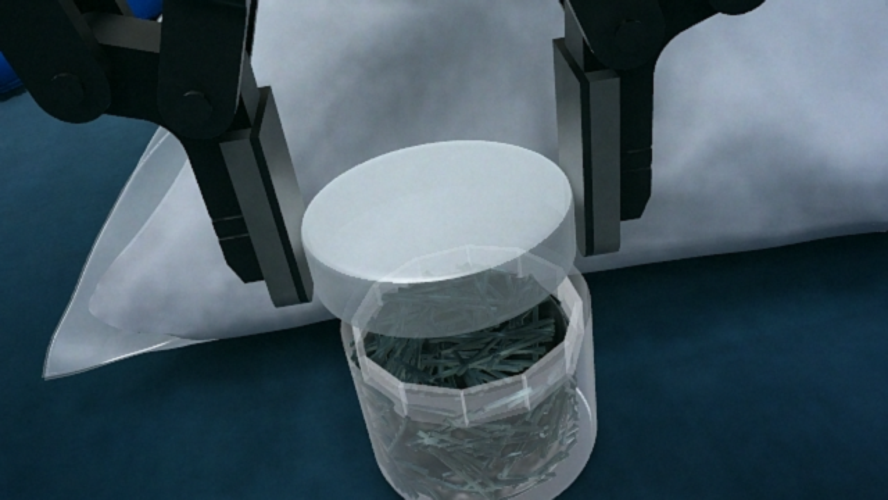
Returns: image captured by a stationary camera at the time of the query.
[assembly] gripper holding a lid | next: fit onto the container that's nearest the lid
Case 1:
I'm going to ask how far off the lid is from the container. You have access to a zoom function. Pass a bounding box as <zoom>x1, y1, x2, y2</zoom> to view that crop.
<zoom>280, 0, 780, 500</zoom>
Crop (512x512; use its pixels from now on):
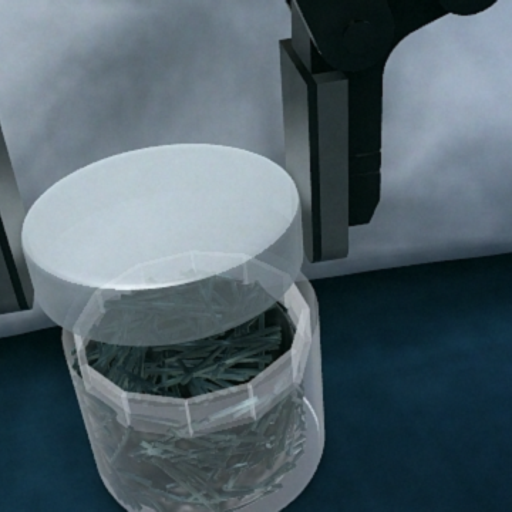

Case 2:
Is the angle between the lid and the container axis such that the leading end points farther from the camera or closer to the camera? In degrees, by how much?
Closer, 1°

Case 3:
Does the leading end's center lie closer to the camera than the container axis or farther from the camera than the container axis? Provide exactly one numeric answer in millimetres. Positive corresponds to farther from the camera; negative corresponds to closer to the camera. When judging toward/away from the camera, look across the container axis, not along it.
6.9

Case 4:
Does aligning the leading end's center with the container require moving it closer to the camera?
Yes

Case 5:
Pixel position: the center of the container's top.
(188, 318)

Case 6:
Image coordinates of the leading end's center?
(167, 258)

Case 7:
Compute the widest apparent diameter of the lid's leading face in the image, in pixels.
271 px

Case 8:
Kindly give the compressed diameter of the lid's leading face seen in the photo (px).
151 px

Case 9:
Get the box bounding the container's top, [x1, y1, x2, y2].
[75, 251, 307, 403]

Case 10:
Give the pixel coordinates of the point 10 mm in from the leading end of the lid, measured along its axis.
(159, 215)

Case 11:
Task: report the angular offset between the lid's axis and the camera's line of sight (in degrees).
57°

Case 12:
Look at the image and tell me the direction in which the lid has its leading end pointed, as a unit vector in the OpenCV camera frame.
[0.14, 0.82, 0.55]

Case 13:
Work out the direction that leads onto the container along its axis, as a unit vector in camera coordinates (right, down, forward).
[0.14, 0.81, 0.56]

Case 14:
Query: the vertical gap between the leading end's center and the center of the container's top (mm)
10.7 mm

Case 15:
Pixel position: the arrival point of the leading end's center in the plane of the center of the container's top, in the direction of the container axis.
(174, 299)

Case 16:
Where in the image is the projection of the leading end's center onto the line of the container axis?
(181, 275)
